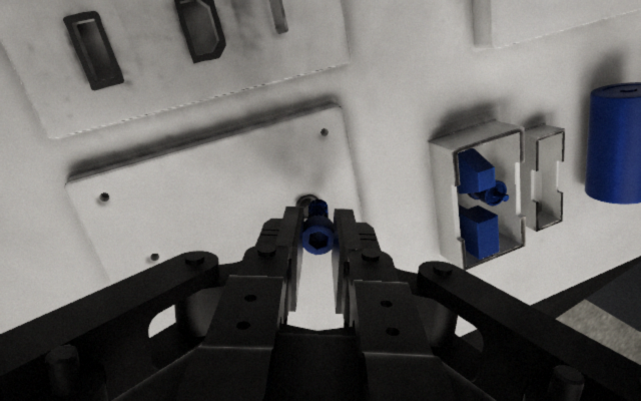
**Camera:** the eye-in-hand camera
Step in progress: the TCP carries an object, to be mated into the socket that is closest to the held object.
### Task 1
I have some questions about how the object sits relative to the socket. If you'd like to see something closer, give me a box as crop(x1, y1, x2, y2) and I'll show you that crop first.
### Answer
crop(280, 150, 390, 260)
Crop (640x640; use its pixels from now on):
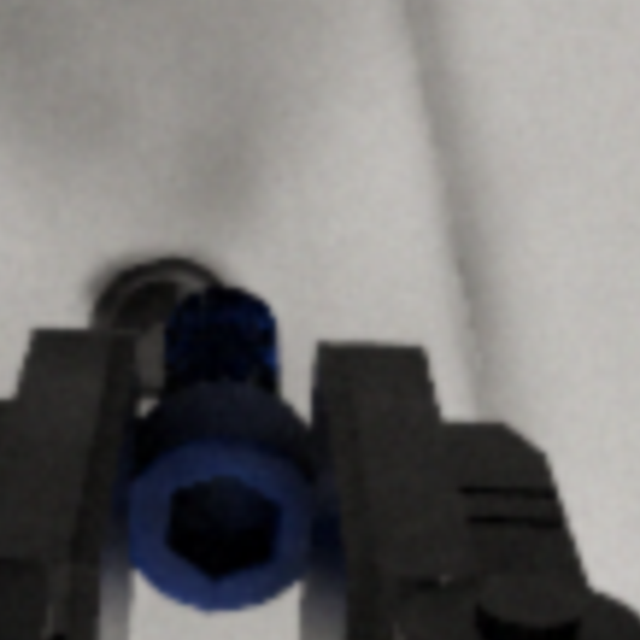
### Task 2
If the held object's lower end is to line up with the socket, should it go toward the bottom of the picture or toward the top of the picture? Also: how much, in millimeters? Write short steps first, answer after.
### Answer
Leading end at (221, 333), socket at (162, 329)
Gap along the axis ≈ 9.6 mm
Pushed straight in, it lands at (181, 291)
Its miss has a component of 36.3 px toward the top of the picture
Scale that way ≈ 12.38 px/mm
Offset = 36.3 / 12.38 = 2.9 mm
=> down, 2.9 mm
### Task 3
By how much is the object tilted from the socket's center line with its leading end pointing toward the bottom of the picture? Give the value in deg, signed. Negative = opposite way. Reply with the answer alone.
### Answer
-5
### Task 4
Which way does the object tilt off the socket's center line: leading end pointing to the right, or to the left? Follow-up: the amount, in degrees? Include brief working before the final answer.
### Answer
Leading end at (221, 333)
20 mm back along its center line: (222, 465)
If it were straight, that would be at (318, 435)
The difference has a component of 92.0 px to the left
At about 14.64 px/mm, that's 92.0 / 14.64 = 6.3 mm
Its back end leans asin(6.3 / 20) = 18° that way, so its leading end points to the right
=> right, 18°
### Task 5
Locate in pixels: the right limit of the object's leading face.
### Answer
(278, 334)
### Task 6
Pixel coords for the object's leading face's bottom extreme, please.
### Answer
(221, 384)
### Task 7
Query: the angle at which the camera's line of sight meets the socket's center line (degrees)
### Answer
26°
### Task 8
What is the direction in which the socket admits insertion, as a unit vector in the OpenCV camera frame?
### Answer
[-0.32, -0.32, 0.89]
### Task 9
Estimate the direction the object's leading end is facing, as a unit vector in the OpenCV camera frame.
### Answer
[-0.01, -0.41, 0.91]
